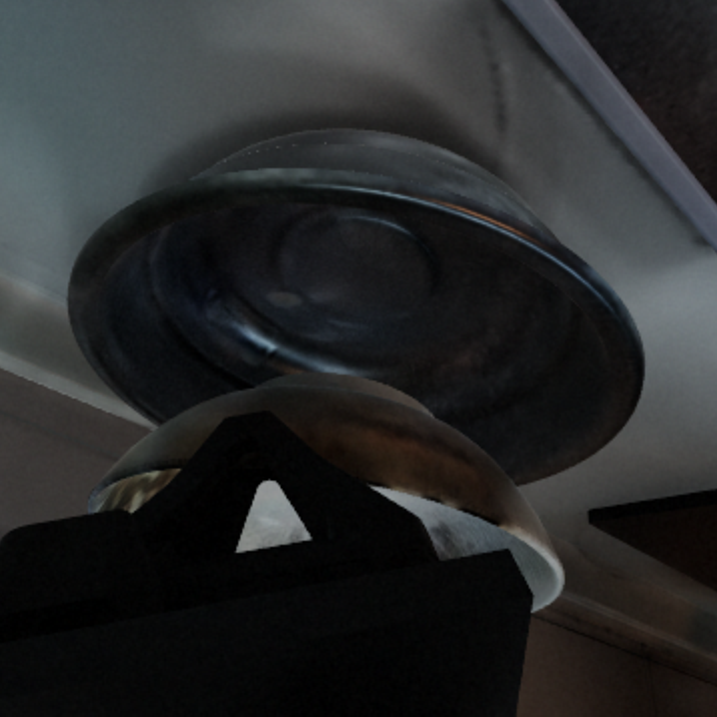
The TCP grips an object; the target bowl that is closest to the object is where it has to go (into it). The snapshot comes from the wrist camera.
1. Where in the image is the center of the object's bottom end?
(339, 430)
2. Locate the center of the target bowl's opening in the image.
(338, 400)
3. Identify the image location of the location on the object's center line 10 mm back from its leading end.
(335, 450)
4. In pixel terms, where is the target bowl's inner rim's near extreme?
(370, 208)
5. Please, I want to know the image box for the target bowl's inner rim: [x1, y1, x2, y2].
[84, 203, 621, 494]
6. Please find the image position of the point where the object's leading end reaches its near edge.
(349, 374)
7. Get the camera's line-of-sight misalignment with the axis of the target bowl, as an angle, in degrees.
62
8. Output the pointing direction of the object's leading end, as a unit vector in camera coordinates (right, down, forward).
[0.15, -0.80, 0.59]
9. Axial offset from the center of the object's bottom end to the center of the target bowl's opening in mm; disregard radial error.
2.8 mm
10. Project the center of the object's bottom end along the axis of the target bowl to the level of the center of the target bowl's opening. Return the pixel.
(339, 425)
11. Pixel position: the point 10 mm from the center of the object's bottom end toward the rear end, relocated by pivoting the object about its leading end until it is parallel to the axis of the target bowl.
(335, 450)
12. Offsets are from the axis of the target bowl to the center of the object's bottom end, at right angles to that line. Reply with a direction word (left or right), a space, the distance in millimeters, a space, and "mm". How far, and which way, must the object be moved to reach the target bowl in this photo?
left 2.4 mm
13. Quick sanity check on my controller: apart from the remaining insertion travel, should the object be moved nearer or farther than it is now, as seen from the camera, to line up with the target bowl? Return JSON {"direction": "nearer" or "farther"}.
{"direction": "nearer"}
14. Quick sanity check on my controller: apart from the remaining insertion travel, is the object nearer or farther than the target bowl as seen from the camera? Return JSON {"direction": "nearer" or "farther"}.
{"direction": "farther"}
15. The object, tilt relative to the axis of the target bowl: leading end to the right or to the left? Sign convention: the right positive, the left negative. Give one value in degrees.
-1
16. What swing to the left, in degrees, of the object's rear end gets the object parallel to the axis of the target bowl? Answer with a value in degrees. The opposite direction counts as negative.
1
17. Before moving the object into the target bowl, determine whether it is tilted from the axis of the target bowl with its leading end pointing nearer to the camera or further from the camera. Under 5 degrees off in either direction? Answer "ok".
ok
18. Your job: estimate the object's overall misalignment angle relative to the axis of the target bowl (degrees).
3
